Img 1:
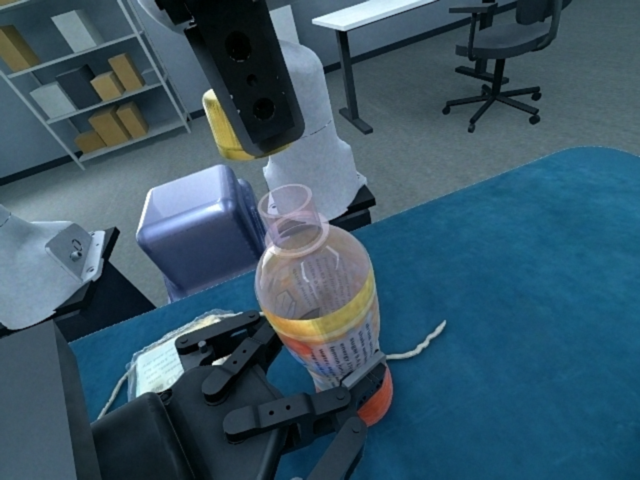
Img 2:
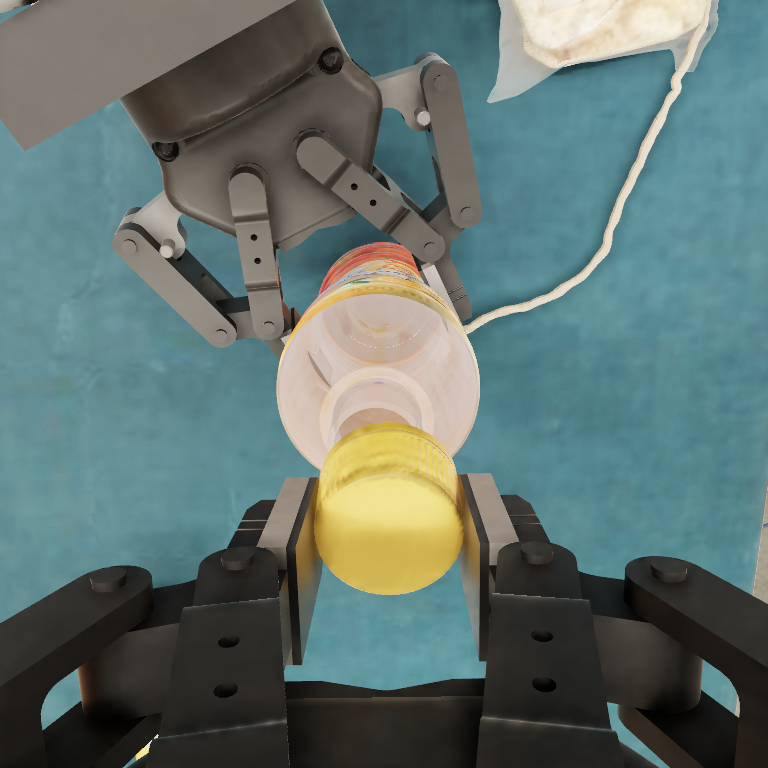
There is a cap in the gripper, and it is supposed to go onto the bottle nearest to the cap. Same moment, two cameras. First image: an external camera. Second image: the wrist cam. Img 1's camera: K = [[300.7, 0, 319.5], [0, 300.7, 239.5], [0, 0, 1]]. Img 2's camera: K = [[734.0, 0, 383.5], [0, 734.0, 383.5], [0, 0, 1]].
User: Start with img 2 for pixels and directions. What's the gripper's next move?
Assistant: Tilt the cap's rear end 6° to the near side, pivoting on its leading end. Shift the cap 3 mm left and 2 mm to the far side. Then slide it straight on.
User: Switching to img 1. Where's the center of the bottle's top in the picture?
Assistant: [284, 199]
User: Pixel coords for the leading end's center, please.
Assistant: [258, 142]
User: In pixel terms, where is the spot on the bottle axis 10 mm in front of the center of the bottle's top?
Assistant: [277, 180]
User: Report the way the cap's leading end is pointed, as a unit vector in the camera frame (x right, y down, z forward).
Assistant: [0.13, 0.76, 0.64]
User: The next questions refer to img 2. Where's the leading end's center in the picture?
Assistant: [388, 484]
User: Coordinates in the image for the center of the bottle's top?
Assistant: [375, 448]
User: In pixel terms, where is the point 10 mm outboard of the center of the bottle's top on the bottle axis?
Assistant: [374, 463]
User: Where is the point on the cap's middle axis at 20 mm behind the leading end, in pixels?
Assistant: [389, 536]
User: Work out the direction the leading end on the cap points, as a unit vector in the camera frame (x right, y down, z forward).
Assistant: [0.00, -0.38, 0.93]
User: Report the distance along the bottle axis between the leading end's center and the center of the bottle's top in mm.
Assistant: 27 mm
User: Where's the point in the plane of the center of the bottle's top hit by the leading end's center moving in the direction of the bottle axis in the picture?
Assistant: [389, 441]
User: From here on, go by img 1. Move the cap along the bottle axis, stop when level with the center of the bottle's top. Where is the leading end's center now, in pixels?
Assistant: [279, 197]
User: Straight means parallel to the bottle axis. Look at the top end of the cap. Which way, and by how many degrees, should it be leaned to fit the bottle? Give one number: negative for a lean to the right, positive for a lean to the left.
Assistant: +6°
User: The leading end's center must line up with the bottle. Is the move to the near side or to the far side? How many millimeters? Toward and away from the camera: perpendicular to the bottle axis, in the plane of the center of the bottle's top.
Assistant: near side, 4 mm
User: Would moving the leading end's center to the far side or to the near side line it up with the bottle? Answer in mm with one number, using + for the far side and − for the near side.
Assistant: -4
